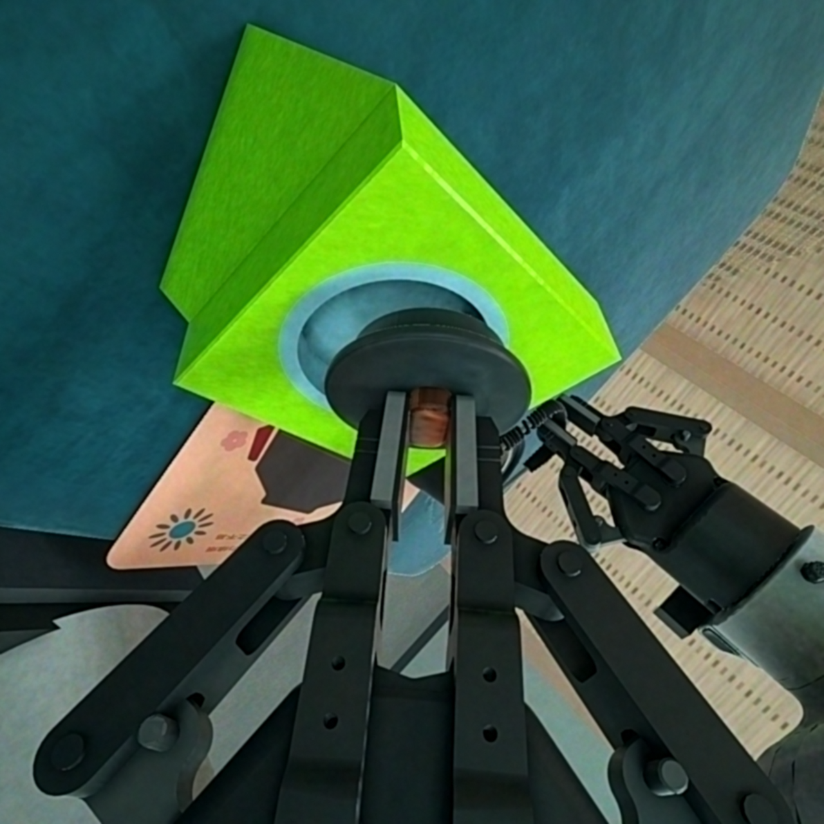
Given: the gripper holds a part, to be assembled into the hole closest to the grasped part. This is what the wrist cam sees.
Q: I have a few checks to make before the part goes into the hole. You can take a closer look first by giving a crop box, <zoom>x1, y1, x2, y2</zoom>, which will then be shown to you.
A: <zoom>170, 130, 670, 630</zoom>
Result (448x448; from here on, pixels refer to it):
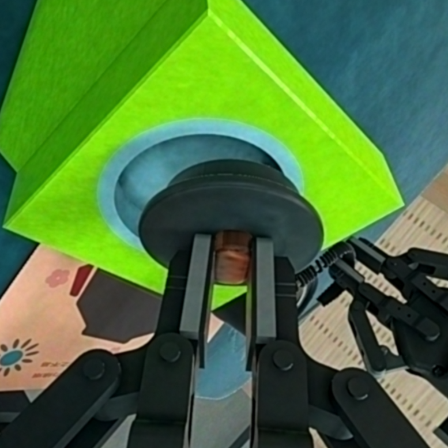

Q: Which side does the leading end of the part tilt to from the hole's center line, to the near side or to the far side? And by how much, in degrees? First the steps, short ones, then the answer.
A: If it were straight, the part would be seen about 48° from end-on
It's seen about 52° from end-on
Its rear end leans 52 - 48 = 4° to the far side, so its leading end points to the near side
So: 4° to the near side

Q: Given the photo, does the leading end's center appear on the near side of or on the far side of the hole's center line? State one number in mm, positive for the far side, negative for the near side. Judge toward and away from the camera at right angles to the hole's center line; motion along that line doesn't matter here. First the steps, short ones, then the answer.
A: Leading end at [232, 206], hole at [201, 202]
Gap along the axis ≈ 5.0 mm
Pushed straight in, it lands at [230, 196]
Its miss has a component of 3.7 px to the near side
Scale that way ≈ 1.88 px/mm
Offset = 3.7 / 1.88 = 2.0 mm
So: -2.0

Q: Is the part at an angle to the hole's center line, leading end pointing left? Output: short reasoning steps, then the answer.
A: Leading end at [232, 206]
20 mm back along its center line: [229, 254]
If it were straight, that would be at [237, 251]
The difference has a component of 8.5 px left
At about 3.03 px/mm, that's 8.5 / 3.03 = 2.8 mm
Its rear end leans asin(2.8 / 20) = 8° that way, so its leading end points right
So: no

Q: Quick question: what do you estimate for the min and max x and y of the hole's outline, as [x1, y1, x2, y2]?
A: [113, 133, 287, 253]

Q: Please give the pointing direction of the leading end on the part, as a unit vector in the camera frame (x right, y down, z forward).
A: [0.06, -0.85, 0.53]

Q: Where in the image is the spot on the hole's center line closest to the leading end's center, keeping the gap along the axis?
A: [202, 213]

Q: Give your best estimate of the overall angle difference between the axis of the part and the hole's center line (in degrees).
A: 9
